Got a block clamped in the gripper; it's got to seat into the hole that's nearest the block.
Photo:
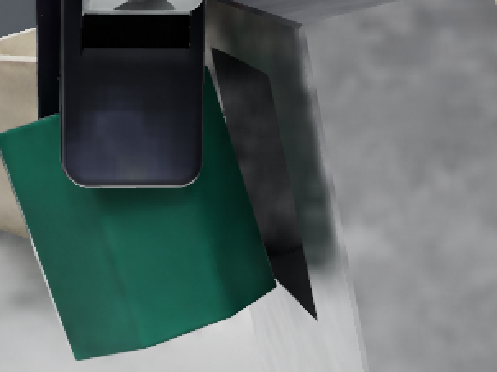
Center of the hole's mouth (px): [261, 176]
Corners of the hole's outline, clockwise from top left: [209, 45], [268, 74], [318, 322], [255, 258]
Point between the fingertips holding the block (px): [110, 171]
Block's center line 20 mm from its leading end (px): [127, 211]
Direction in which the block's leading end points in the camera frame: [0.93, -0.32, 0.18]
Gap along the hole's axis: 3 mm
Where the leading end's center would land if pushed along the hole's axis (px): [248, 171]
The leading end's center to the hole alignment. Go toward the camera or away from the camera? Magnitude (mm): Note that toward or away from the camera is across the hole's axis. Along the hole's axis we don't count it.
9 mm toward
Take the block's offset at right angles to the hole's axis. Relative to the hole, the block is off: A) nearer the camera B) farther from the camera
B
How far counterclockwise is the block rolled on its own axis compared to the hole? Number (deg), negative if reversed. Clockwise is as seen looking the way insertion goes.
11
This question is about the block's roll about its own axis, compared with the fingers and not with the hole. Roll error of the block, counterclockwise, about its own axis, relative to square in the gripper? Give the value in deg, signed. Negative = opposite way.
6
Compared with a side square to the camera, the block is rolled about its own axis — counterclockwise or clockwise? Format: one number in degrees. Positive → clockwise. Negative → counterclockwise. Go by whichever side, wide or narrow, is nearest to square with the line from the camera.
5
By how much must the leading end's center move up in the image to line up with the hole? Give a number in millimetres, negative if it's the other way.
-1
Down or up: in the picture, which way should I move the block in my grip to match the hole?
down
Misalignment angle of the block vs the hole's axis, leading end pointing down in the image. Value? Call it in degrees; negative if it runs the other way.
-3
